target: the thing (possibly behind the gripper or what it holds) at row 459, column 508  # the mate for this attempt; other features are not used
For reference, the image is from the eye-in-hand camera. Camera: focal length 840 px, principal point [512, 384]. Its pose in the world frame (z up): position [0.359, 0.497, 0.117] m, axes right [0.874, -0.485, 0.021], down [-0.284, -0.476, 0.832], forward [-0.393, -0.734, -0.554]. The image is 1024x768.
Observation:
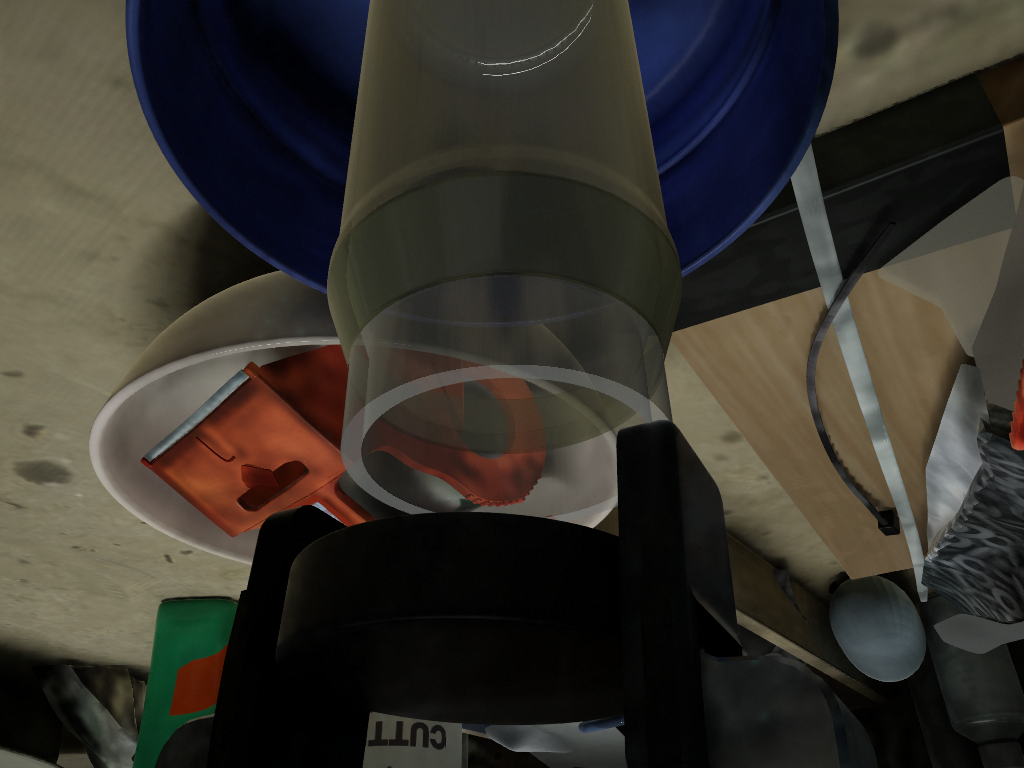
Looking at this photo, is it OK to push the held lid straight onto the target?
Not yet. Tilt the held lid's rear end 3° right, pivoting on its leading end. Shift the held lid 3 mm right and 16 mm towards the camera. Then push it straight on.
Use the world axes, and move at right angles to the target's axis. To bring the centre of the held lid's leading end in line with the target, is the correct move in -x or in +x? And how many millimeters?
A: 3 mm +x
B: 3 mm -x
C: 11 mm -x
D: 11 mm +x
D
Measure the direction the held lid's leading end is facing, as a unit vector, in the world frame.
[0.05, -0.03, -1.00]
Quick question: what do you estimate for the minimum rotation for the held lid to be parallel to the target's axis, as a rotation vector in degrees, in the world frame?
[2, 3, 0]
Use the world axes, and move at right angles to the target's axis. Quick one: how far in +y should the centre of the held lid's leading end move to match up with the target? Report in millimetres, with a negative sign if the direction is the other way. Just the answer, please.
12
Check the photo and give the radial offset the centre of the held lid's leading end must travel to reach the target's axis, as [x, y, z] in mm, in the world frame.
[10.6, 12.4, 0.0]
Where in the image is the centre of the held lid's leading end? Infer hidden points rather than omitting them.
[485, 592]
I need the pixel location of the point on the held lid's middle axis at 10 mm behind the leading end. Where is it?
[481, 671]
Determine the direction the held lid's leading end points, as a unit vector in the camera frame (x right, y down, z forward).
[0.03, -0.83, 0.55]
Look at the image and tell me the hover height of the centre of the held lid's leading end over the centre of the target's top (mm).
11
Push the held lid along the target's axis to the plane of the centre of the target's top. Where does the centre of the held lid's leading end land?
[485, 515]
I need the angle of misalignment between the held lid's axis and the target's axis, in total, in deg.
3
